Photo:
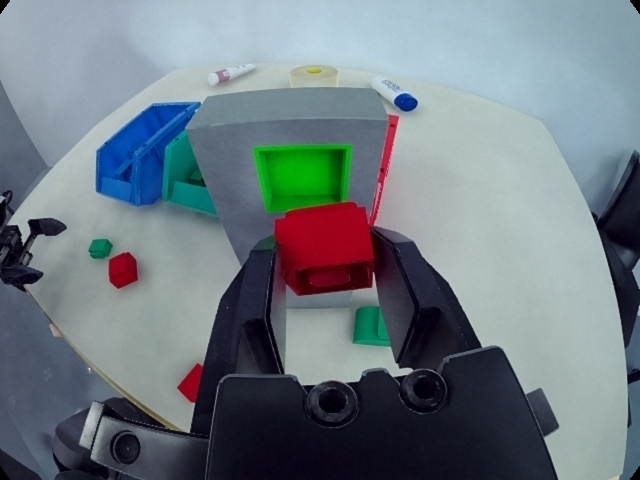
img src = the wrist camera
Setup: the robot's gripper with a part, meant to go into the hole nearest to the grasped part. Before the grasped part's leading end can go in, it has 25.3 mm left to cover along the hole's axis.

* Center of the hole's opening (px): [304, 181]
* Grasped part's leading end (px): [324, 223]
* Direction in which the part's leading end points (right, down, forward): [-0.06, -0.89, 0.46]
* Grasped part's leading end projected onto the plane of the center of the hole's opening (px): [322, 180]
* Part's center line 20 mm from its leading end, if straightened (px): [326, 268]

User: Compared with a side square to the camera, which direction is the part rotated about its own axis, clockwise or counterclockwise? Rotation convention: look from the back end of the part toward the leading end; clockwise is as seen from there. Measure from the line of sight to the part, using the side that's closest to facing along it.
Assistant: Counterclockwise

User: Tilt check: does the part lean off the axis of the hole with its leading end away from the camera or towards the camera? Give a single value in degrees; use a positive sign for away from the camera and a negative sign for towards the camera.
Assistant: -8.7

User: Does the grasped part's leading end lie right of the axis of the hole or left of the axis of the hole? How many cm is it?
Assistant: Right, 0.85 cm

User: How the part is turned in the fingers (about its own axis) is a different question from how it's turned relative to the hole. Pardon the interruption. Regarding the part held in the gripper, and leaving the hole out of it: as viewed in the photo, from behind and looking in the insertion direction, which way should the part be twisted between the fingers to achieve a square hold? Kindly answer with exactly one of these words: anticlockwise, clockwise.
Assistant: clockwise

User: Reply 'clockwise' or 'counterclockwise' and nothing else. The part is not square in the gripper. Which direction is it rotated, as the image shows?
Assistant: counterclockwise

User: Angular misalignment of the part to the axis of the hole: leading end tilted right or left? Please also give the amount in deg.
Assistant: Left, 2.6°

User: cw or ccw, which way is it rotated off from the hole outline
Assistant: ccw

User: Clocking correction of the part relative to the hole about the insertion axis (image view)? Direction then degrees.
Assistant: CW 9.6 deg
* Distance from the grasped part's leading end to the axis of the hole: 0.86 cm
